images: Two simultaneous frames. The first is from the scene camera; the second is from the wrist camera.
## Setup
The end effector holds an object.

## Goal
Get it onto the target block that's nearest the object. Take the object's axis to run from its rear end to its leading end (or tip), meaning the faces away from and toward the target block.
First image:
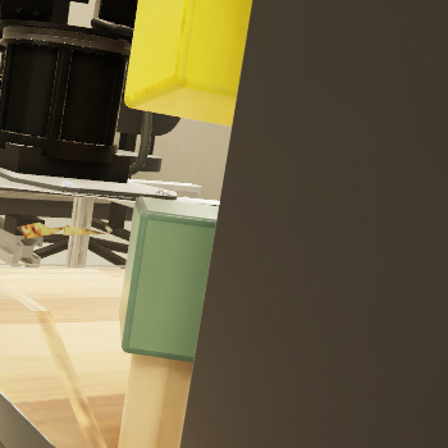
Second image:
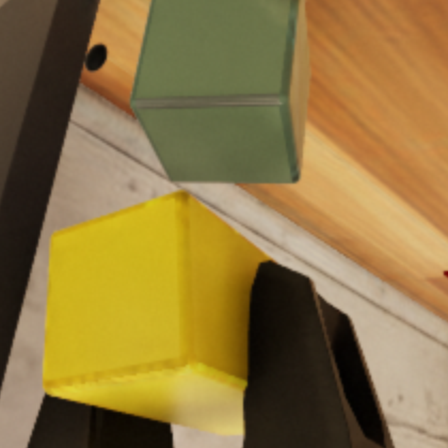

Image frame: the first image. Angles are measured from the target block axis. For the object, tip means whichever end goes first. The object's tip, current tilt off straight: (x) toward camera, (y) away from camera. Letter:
x
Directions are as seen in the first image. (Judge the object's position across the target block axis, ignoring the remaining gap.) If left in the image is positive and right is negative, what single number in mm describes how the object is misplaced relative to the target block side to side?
-12.3 mm
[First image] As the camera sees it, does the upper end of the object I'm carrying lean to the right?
No
